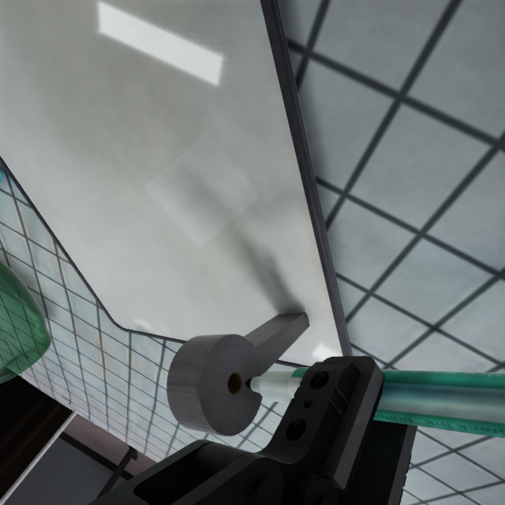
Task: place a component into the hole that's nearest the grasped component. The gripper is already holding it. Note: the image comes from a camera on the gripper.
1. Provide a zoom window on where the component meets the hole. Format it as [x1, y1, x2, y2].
[210, 350, 310, 450]
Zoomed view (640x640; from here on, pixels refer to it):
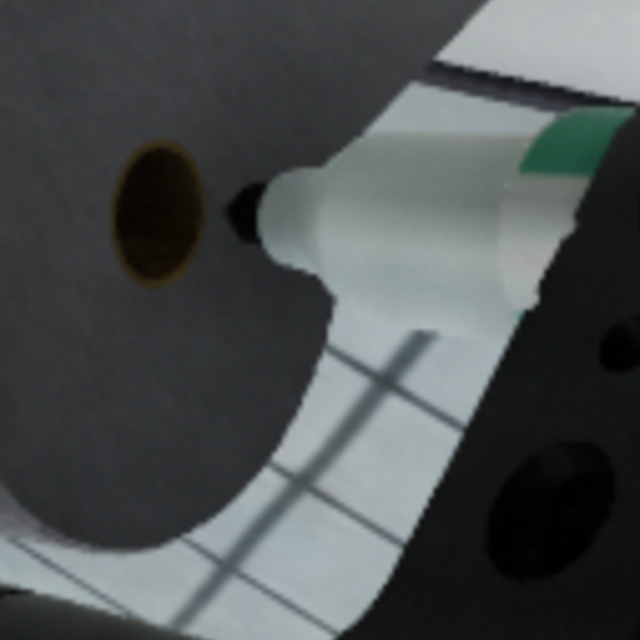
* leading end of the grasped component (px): (230, 212)
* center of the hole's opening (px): (158, 213)
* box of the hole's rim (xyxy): [116, 147, 199, 279]
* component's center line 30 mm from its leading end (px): (531, 237)
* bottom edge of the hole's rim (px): (153, 280)
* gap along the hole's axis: 2 mm
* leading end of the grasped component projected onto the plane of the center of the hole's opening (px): (211, 211)
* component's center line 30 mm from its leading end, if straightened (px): (590, 239)

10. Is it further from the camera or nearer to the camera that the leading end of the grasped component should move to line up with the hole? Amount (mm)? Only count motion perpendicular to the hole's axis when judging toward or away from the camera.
nearer, 6 mm

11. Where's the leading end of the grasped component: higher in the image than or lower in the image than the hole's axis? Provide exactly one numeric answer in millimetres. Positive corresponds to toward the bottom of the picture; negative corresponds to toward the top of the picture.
0

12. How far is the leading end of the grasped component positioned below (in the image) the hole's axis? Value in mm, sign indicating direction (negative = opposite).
0

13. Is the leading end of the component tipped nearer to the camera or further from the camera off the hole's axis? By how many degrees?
further, 11°

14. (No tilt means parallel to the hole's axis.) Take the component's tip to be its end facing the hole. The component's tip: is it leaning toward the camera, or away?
away
